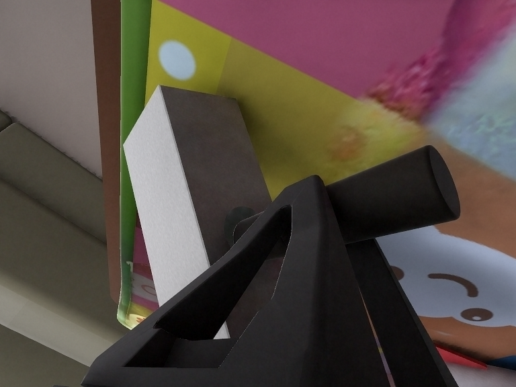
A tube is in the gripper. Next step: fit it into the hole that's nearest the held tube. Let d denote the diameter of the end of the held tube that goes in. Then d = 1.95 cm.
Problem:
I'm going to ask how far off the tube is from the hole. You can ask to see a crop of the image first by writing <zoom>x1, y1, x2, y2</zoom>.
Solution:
<zoom>170, 90, 410, 330</zoom>
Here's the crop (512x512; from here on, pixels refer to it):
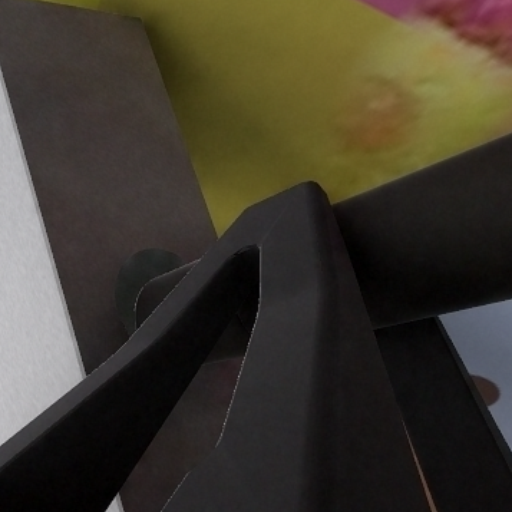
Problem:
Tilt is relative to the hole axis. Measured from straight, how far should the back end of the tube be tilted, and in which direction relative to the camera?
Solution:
5°, toward the camera
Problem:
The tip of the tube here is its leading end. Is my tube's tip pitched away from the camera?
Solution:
No.
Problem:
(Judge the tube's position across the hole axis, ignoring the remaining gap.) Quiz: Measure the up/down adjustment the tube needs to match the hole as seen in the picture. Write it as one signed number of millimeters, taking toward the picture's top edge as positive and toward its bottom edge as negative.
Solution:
+3.4 mm
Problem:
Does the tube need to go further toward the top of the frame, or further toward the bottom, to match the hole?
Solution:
Further toward the top
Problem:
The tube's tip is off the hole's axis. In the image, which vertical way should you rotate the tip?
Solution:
Down
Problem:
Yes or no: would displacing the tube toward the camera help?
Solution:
No
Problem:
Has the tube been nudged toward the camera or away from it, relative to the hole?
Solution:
Toward it
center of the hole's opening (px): [166, 304]
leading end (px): [168, 323]
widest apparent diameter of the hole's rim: 121 px
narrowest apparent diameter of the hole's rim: 91 px
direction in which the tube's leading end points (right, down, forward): [-0.70, 0.31, 0.65]
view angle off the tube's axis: 45°
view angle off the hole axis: 41°
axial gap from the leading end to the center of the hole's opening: 0.23 cm
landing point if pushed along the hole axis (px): [161, 326]
